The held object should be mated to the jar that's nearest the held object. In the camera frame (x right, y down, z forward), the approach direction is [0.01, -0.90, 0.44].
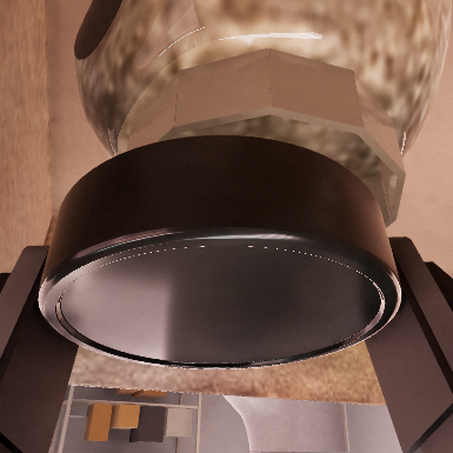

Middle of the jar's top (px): [259, 219]
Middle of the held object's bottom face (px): [221, 254]
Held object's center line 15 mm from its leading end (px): [222, 319]
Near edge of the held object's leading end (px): [211, 133]
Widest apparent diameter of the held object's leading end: 325 px
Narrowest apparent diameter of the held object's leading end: 178 px
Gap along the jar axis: 7.0 mm
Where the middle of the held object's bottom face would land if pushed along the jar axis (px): [222, 226]
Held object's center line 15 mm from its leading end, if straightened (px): [220, 321]
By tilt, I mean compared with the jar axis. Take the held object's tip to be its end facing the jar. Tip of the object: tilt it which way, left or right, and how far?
2.1° to the right
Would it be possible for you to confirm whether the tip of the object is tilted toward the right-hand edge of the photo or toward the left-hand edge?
It is tilted toward the left-hand edge.
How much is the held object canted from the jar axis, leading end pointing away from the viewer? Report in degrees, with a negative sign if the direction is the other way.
3.3
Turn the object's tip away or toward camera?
toward
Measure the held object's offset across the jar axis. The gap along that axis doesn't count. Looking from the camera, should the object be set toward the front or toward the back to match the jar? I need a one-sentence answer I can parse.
It should be set toward the front.
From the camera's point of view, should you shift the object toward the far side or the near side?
The near side
